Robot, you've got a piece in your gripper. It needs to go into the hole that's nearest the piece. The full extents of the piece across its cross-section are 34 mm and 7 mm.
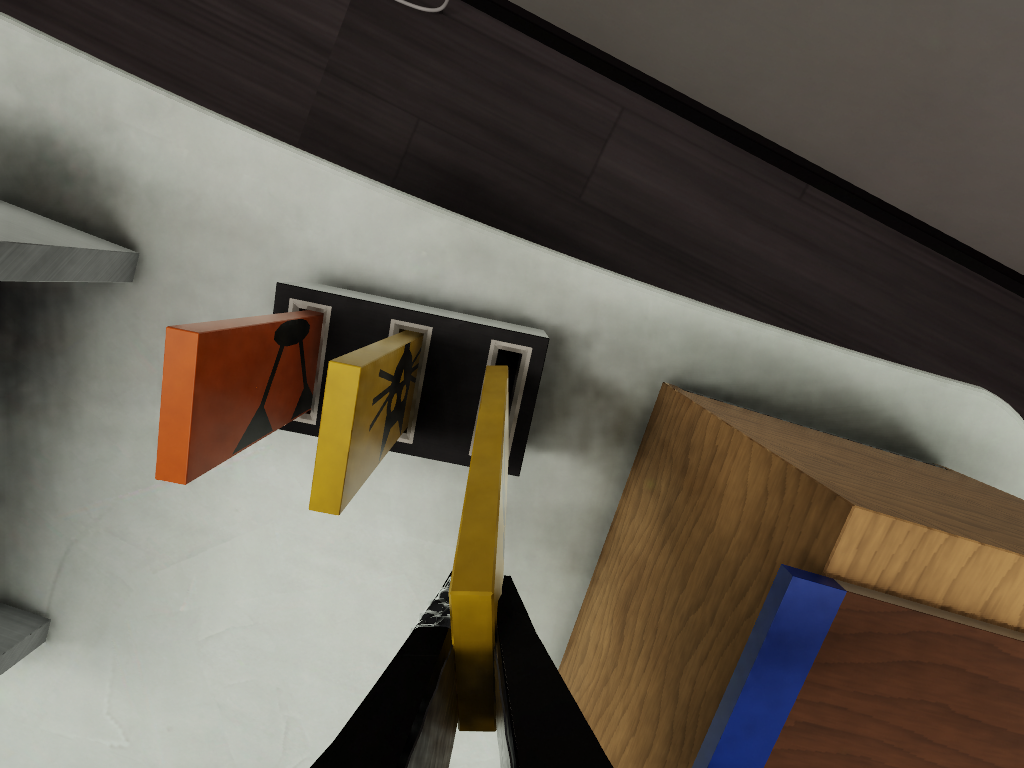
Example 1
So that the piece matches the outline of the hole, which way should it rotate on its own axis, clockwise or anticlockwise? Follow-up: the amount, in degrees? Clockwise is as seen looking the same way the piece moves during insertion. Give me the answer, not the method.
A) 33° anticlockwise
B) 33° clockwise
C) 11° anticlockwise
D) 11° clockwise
D
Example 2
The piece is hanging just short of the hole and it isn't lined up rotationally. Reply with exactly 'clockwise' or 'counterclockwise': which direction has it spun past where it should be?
counterclockwise
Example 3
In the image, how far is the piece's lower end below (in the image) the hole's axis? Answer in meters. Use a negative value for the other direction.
0.0019
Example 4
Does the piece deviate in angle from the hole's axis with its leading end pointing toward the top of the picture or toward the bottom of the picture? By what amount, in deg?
14° up
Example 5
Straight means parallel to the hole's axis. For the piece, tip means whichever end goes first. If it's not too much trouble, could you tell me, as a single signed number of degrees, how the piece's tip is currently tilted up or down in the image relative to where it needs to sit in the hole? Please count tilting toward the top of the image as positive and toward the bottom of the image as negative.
+14°
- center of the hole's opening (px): [499, 402]
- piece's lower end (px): [497, 412]
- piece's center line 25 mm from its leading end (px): [494, 453]
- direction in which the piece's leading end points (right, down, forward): [0.02, -0.41, 0.91]
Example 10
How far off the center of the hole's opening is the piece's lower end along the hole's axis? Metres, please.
Hard to tell from nearly end-on: roughly 0.0000 to 0.0110 m. A side view would settle it.
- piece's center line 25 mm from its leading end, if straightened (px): [494, 434]
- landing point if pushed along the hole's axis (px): [498, 408]
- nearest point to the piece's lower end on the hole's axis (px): [499, 406]
